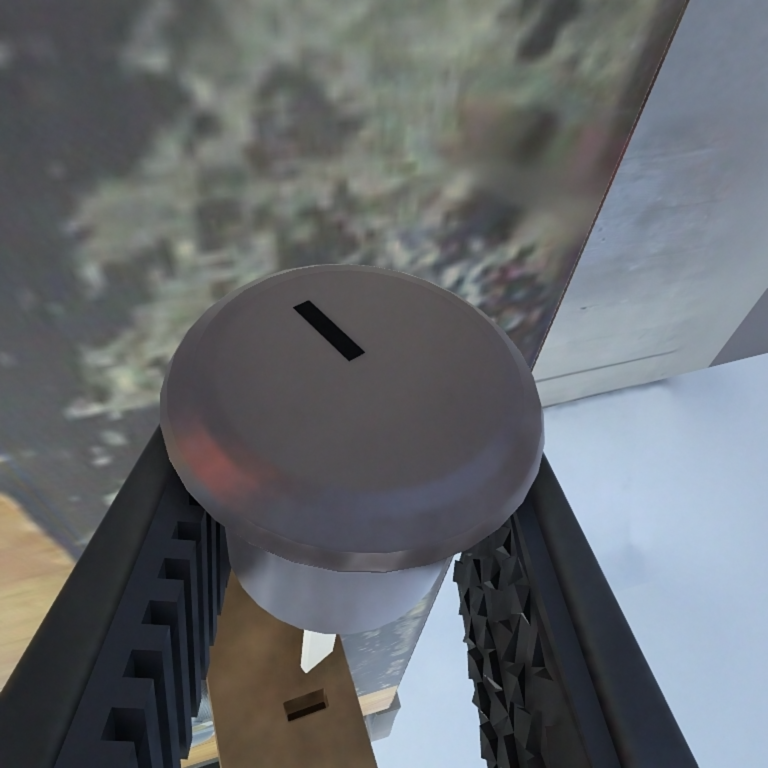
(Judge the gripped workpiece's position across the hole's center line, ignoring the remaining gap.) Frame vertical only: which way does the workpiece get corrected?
Toward the bottom
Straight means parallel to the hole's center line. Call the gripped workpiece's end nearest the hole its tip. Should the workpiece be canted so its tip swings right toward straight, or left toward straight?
Right
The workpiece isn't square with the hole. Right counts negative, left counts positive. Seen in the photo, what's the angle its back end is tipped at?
-3.0°
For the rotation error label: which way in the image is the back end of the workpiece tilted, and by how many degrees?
Right, 3.0°
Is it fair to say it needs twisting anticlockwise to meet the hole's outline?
No
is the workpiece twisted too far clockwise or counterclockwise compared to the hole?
counterclockwise
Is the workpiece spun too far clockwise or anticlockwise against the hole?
anticlockwise
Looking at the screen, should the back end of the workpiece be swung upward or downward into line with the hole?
downward
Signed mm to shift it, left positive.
1.7 mm
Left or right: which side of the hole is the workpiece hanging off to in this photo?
right
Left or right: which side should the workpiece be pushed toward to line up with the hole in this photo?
left
